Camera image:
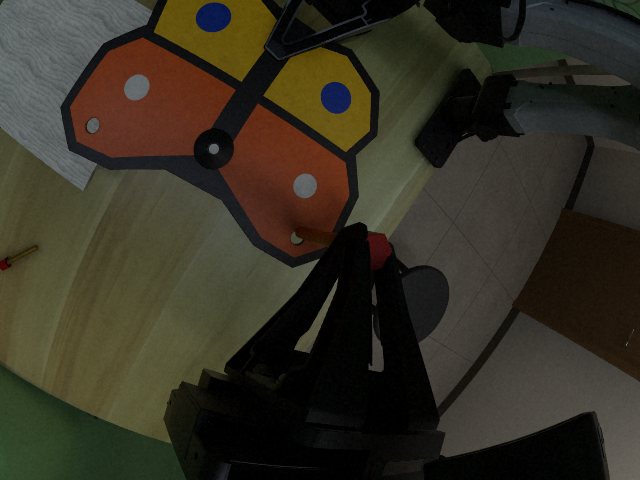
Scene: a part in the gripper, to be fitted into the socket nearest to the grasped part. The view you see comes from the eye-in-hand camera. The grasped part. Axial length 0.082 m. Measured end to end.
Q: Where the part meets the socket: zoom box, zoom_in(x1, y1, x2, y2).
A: zoom_in(250, 180, 350, 280)
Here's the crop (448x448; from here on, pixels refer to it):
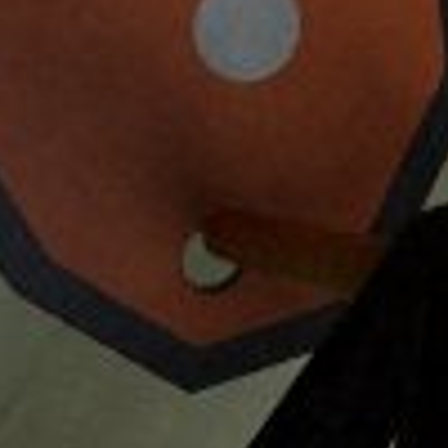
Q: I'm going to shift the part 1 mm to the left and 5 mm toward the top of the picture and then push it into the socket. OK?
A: No. That move goes the wrong way. Swing the part's back end 5.8° to the left and 8.2° toward the bottom of the picture, pivoting on its leading end. Move the part 1 mm to the left and 5 mm toward the bottom of the picture. Then slide it straight in.
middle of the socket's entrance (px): [213, 259]
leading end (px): [224, 232]
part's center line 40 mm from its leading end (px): [353, 266]
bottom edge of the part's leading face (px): [226, 259]
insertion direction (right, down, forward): [-0.36, -0.28, 0.89]
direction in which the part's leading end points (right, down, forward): [-0.44, -0.13, 0.89]
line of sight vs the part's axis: 23.4°
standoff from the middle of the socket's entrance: 4 mm
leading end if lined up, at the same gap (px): [220, 266]
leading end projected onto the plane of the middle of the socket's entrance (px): [216, 225]
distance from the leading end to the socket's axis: 5 mm
